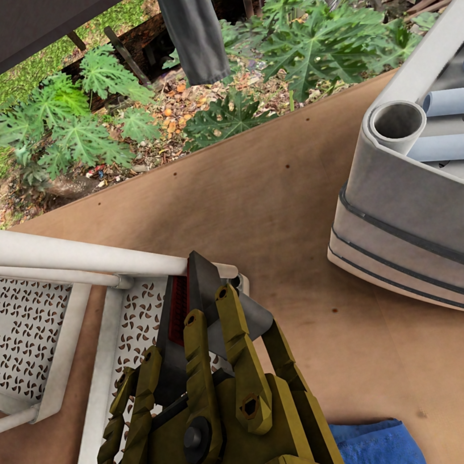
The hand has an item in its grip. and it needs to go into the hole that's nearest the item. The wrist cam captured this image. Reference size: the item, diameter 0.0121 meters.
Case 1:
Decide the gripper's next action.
Swing the item's tail end 7° up in the image and 8° towards the camera, pivoting on its leading end. Move the item 8.2 mm down in the image. Then push it straight in.
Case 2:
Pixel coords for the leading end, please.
[232, 271]
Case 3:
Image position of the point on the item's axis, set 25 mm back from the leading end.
[219, 270]
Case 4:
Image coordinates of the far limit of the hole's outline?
[228, 279]
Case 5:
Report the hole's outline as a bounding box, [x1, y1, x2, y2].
[228, 275, 239, 287]
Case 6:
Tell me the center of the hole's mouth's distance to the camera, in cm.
24.8 cm
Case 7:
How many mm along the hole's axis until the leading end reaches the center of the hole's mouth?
Unclear from this far: roughly 7 to 33 mm. A closer look would settle it.
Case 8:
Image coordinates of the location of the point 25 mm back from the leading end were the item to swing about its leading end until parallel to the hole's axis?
[223, 268]
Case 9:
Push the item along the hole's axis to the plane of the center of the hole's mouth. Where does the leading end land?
[236, 273]
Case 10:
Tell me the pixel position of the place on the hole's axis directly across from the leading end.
[229, 280]
